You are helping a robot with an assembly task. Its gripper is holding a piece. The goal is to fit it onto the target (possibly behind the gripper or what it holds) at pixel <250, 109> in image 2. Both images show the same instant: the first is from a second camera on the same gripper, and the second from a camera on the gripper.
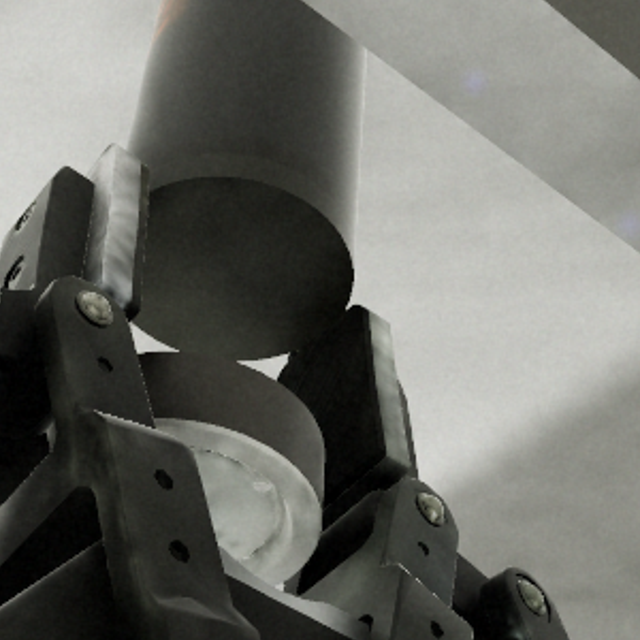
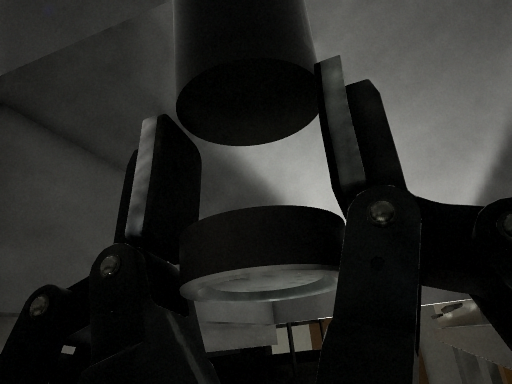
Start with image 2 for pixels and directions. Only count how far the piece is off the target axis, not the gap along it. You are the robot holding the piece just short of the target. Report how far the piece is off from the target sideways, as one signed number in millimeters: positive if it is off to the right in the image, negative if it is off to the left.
-1 mm
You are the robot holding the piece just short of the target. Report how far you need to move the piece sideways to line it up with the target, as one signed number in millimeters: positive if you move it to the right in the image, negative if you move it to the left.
+1 mm
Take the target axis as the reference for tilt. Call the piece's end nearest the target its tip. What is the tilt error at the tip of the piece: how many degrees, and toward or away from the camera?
1.8° away from the camera
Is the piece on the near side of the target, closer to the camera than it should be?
No
